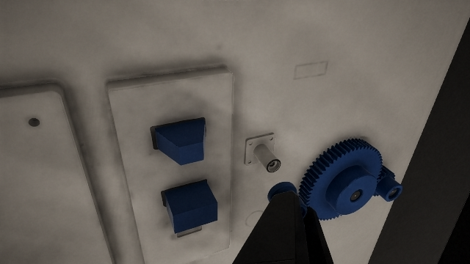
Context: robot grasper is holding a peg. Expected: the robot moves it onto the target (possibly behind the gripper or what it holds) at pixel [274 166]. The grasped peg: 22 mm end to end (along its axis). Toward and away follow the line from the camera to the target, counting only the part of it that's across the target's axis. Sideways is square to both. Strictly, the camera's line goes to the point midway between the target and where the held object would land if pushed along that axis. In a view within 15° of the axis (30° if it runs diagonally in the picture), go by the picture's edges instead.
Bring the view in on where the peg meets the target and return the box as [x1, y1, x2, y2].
[230, 120, 330, 220]
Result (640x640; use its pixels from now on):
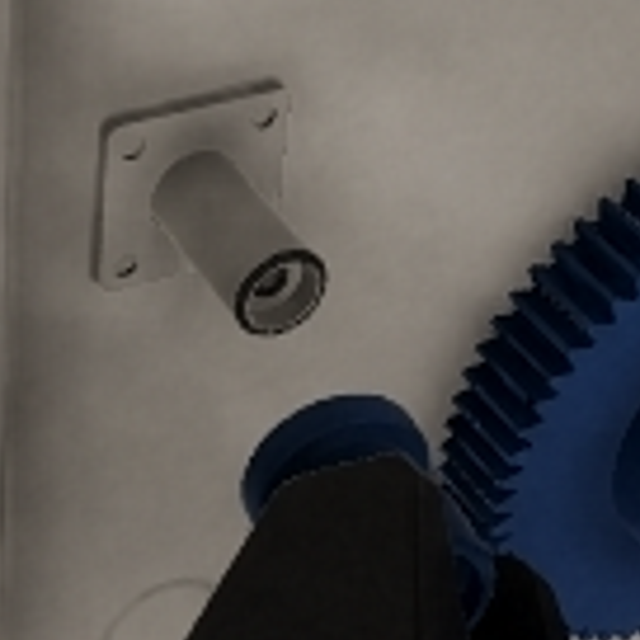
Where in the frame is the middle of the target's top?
[284, 296]
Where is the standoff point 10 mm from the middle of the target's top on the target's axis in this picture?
[350, 373]
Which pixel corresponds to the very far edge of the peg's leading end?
[367, 510]
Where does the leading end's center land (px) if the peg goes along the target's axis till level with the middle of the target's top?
[239, 352]
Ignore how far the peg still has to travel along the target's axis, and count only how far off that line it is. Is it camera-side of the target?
No.
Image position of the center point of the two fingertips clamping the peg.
[394, 518]
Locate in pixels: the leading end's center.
[327, 462]
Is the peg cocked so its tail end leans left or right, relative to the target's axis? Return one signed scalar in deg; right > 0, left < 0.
-7
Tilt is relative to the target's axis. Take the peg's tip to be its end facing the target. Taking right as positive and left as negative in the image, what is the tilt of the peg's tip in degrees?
7°
